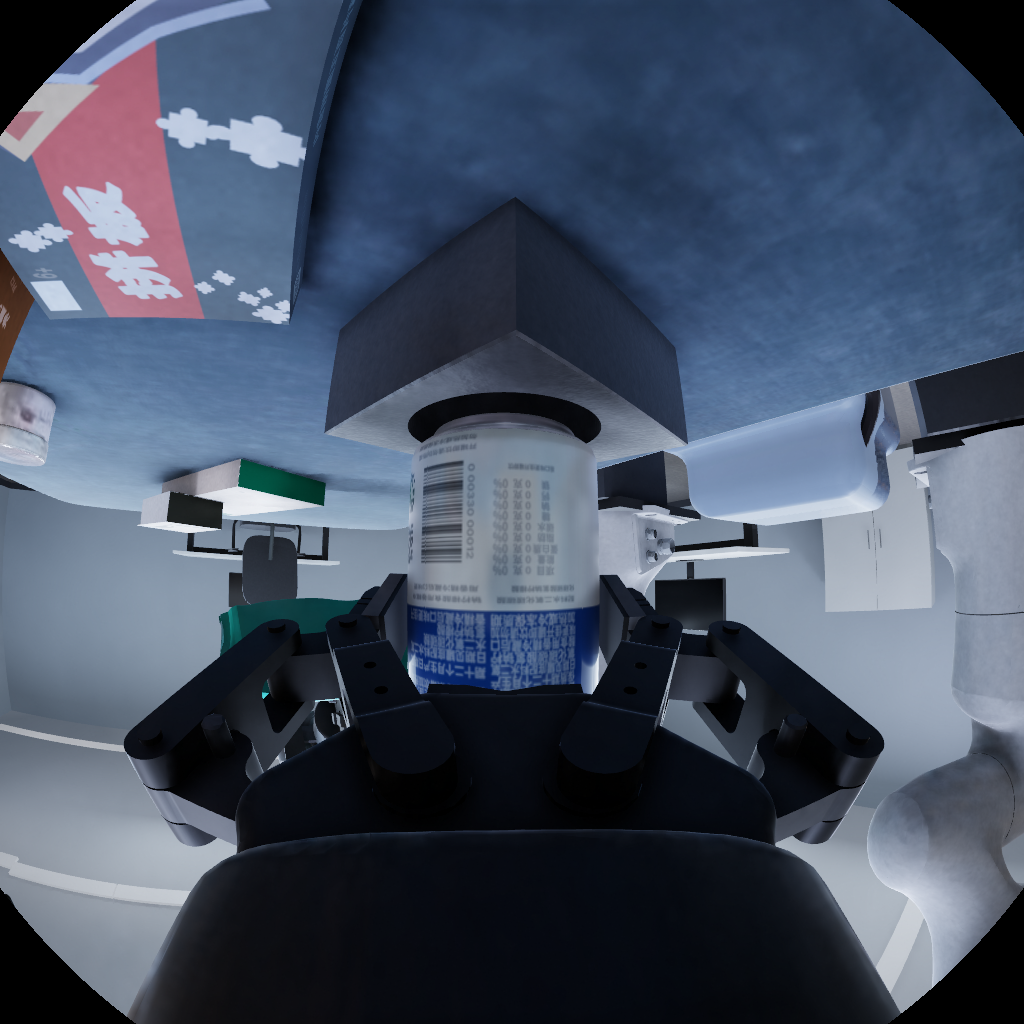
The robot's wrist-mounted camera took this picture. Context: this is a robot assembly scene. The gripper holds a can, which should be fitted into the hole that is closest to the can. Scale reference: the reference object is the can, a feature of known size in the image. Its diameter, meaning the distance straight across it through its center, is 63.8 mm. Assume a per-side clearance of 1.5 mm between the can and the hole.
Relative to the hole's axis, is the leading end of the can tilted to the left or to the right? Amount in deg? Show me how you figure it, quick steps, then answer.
Leading end at [504, 436]
50 mm back along its center line: [503, 580]
If it were straight, that would be at [503, 580]
The difference has a component of 0.4 px to the left
At about 2.99 px/mm, that's 0.4 / 2.99 = 0.1 mm
Its back end leans asin(0.1 / 50) = 0° that way
Answer: 0°
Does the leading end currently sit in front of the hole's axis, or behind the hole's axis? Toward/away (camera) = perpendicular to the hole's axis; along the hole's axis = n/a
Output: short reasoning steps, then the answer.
Leading end at [504, 436], hole at [504, 431]
Gap along the axis ≈ 1.0 mm
Pushed straight in, it lands at [504, 434]
Its miss has a component of 2.5 px away from the viewer
Scale that way ≈ 0.93 px/mm
Offset = 2.5 / 0.93 = 2.7 mm
Answer: Behind
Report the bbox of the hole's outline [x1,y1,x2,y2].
[408, 392, 601, 457]
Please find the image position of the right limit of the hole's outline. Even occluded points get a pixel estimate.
[599, 433]
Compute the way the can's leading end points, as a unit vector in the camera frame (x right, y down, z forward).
[0.00, -0.99, 0.15]
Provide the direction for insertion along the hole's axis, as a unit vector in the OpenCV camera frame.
[0.00, -0.99, 0.15]
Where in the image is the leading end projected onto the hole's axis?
[504, 434]
